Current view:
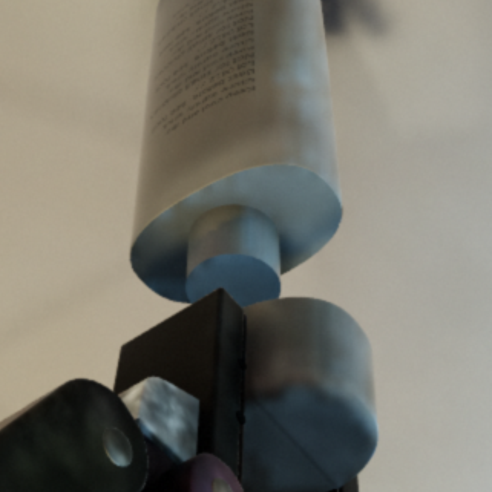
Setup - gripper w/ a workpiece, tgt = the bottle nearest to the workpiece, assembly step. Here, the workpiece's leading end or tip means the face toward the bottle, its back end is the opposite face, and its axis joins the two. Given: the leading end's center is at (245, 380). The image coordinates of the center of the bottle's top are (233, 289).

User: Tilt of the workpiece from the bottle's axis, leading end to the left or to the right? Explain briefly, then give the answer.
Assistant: Leading end at (245, 380)
10 mm back along its center line: (242, 421)
If it were straight, that would be at (245, 427)
The difference has a component of 3.1 px to the left
At about 6.09 px/mm, that's 3.1 / 6.09 = 0.5 mm
Its back end leans asin(0.5 / 10) = 3° that way, so its leading end points to the right
Answer: right
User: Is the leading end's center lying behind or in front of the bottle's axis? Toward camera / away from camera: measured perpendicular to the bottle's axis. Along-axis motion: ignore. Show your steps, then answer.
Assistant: Leading end at (245, 380), bottle at (233, 289)
Gap along the axis ≈ 24.0 mm
Pushed straight on, it lands at (244, 281)
Its miss has a component of 7.3 px toward the viewer
Scale that way ≈ 3.77 px/mm
Offset = 7.3 / 3.77 = 1.9 mm
Answer: in front
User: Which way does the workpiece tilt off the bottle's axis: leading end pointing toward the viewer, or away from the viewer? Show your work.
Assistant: If it were straight, the workpiece would be seen about 50° from end-on
It's seen about 42° from end-on
Its back end leans 50 - 42 = 8° toward the viewer, so its leading end points away from the viewer
Answer: away
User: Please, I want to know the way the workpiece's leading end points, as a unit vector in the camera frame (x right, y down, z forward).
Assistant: [0.04, -0.64, 0.77]
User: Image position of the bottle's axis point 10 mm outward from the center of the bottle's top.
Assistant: (233, 327)
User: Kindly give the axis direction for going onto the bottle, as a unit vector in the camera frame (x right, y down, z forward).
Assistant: [-0.01, -0.74, 0.67]
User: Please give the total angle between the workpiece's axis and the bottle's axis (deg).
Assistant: 9°
